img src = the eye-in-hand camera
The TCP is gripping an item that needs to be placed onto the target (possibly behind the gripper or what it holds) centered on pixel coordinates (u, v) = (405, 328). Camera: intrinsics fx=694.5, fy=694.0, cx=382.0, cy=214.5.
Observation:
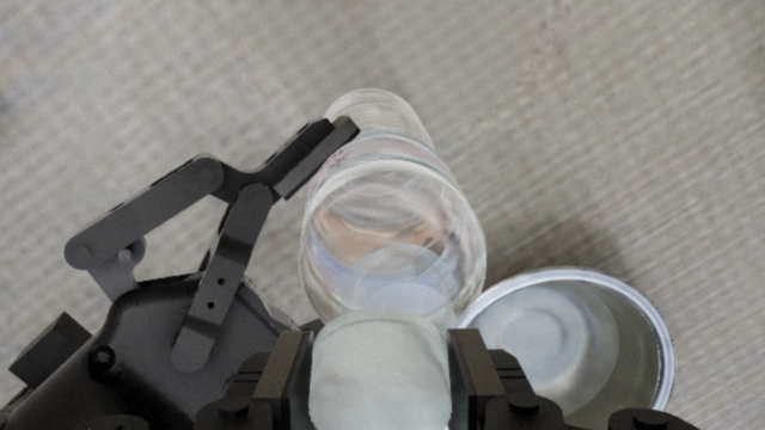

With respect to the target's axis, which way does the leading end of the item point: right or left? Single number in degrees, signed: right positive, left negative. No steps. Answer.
7
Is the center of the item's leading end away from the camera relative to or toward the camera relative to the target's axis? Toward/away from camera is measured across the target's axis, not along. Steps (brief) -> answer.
Leading end at [380, 354], target at [405, 328]
Gap along the axis ≈ 13.1 mm
Pushed straight on, it lands at [376, 326]
Its miss has a component of 6.4 px toward the camera
Scale that way ≈ 3.67 px/mm
Offset = 6.4 / 3.67 = 1.7 mm
Answer: toward
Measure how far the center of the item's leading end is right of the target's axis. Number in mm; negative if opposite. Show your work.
Leading end at [380, 354], target at [405, 328]
Gap along the axis ≈ 13.1 mm
Pushed straight on, it lands at [376, 326]
Its miss has a component of 28.2 px left
Scale that way ≈ 4.12 px/mm
Offset = 28.2 / 4.12 = 6.8 mm
Answer: -6.8
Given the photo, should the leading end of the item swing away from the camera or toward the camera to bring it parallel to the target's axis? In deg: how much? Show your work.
If it were straight, the item would be seen about 30° from end-on
It's seen about 50° from end-on
Its tail end leans 50 - 30 = 20° away from the camera, so its leading end points toward the camera
Answer: away, 20°
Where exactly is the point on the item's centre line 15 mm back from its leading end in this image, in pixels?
[379, 411]
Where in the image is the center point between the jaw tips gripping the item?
[380, 382]
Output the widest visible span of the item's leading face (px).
135 px
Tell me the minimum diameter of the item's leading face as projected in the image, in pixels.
89 px
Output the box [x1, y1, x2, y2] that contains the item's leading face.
[312, 306, 447, 396]
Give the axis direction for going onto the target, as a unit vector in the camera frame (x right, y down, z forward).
[-0.06, -0.32, 0.95]
